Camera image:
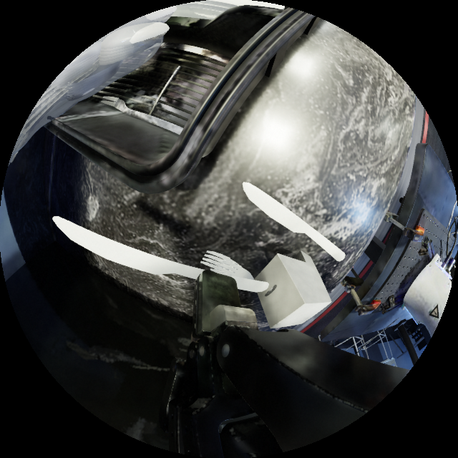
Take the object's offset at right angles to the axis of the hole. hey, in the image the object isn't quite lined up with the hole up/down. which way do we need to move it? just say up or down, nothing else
down
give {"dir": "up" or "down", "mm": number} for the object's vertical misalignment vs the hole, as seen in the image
{"dir": "up", "mm": 2}
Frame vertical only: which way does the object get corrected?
Toward the bottom
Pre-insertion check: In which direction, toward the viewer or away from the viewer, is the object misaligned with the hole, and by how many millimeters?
Away from the viewer, 2 mm
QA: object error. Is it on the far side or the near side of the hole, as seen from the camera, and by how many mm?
Far side, 2 mm
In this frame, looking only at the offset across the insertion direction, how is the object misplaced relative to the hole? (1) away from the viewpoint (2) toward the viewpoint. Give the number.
1
